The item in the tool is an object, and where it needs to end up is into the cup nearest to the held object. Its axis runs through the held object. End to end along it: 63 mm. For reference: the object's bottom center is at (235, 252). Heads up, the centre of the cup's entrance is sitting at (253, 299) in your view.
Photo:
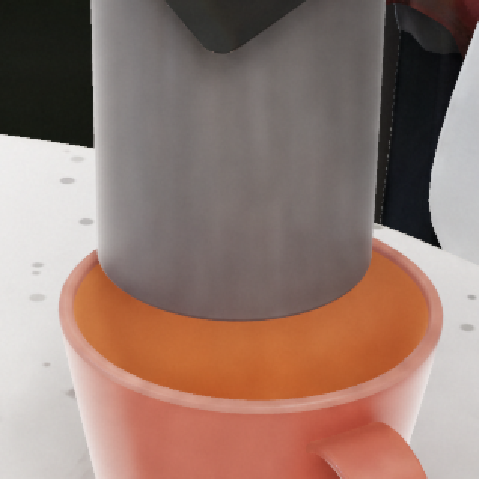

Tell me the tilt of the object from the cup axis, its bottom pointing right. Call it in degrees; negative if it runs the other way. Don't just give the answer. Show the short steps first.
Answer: Bottom at (235, 252)
30 mm back along its center line: (238, 78)
If it were straight, that would be at (239, 77)
The difference has a component of 1.7 px left
At about 6.69 px/mm, that's 1.7 / 6.69 = 0.3 mm
Its upper end leans asin(0.3 / 30) = 1° that way, so its bottom points right
Answer: 1
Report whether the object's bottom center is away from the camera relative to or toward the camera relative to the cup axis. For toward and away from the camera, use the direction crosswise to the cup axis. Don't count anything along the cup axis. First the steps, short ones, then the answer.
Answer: Bottom at (235, 252), cup at (253, 299)
Gap along the axis ≈ 0.5 mm
Pushed straight in, it lands at (235, 255)
Its miss has a component of 44.4 px away from the camera
Scale that way ≈ 3.22 px/mm
Offset = 44.4 / 3.22 = 13.8 mm
Answer: away
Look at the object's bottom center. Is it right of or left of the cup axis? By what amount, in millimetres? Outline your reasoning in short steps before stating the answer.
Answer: Bottom at (235, 252), cup at (253, 299)
Gap along the axis ≈ 0.5 mm
Pushed straight in, it lands at (235, 255)
Its miss has a component of 19.2 px left
Scale that way ≈ 6.46 px/mm
Offset = 19.2 / 6.46 = 3.0 mm
Answer: 3.0 mm left
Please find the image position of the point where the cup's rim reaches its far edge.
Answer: (254, 216)
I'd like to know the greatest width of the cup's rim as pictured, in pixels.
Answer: 352
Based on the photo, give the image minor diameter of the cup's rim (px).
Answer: 181
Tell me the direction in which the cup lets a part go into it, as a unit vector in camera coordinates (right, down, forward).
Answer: [-0.06, 0.86, 0.51]
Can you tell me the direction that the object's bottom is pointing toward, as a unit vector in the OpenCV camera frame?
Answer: [-0.05, 0.85, 0.52]
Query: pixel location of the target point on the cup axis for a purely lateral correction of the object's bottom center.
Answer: (253, 297)
